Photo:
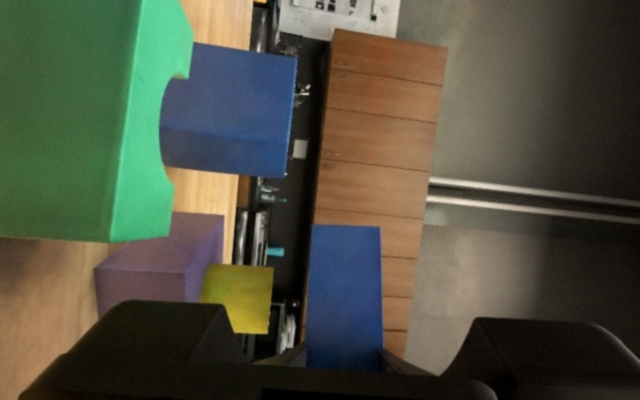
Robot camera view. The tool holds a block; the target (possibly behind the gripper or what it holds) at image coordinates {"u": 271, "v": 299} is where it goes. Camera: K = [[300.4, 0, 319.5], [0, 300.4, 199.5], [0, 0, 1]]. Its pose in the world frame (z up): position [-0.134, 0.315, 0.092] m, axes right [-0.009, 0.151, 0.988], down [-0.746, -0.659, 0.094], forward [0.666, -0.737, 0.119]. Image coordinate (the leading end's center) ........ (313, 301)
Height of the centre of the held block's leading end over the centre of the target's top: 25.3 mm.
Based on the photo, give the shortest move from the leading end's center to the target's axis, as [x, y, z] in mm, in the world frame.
[1.5, -4.2, 0.0]
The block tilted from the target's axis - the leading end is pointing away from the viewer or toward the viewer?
away
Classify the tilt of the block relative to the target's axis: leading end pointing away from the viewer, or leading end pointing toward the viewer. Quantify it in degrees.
away, 12°
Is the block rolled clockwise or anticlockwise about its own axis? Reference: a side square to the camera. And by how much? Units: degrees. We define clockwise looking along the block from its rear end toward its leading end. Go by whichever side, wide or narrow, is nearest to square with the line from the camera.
clockwise, 2°
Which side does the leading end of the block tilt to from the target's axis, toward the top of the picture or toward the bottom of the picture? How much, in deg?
0°
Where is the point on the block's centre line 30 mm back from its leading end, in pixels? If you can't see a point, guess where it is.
(363, 303)
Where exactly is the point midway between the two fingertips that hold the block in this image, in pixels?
(340, 350)
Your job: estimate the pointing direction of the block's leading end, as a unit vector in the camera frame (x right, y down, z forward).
[-1.00, -0.02, 0.08]
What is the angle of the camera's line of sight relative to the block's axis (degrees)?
85°
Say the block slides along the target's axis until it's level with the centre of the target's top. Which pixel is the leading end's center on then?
(271, 299)
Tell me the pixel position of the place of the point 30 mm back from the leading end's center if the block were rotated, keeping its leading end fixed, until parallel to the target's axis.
(361, 304)
